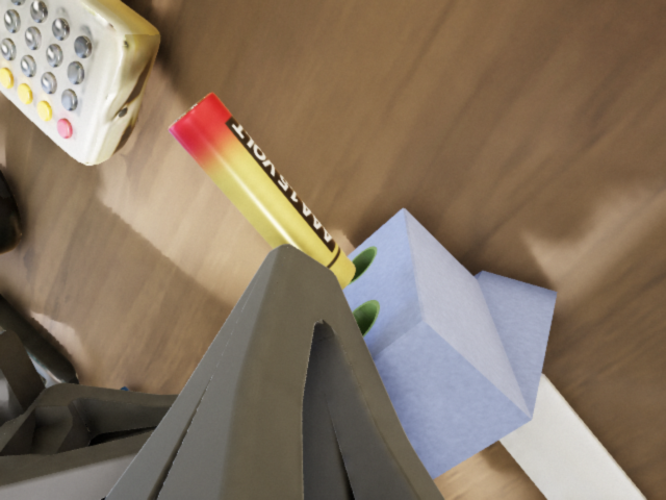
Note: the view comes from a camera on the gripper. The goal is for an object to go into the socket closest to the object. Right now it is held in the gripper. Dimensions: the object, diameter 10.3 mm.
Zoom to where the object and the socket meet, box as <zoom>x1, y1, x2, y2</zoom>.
<zoom>160, 140, 440, 420</zoom>
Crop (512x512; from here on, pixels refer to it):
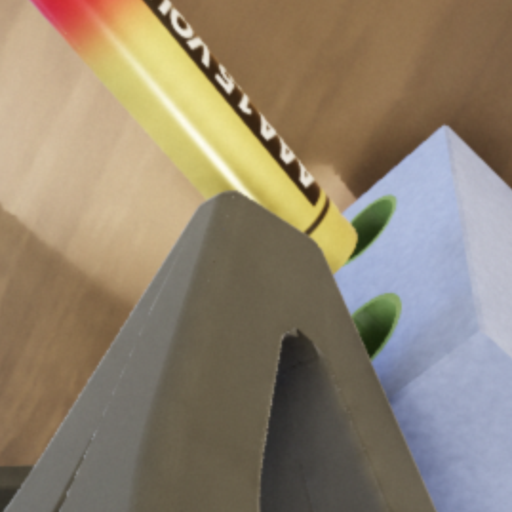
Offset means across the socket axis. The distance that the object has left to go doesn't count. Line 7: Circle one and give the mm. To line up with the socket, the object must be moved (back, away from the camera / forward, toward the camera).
Forward, toward the camera, 1.3 mm
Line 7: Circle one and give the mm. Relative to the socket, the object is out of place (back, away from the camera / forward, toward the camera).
Back, away from the camera, 1.3 mm
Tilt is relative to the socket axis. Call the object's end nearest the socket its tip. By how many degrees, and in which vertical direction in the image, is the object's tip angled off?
7.2° down
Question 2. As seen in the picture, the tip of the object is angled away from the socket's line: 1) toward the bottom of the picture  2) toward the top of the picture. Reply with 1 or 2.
1
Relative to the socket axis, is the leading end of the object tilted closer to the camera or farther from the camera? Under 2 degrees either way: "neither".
Farther
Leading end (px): (325, 265)
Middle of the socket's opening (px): (359, 338)
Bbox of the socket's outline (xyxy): [323, 298, 396, 380]
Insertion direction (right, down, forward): [0.71, 0.65, 0.27]
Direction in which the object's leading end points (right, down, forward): [0.59, 0.71, 0.39]
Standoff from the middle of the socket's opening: 8.3 mm
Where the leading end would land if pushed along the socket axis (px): (377, 311)
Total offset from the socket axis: 3.9 mm
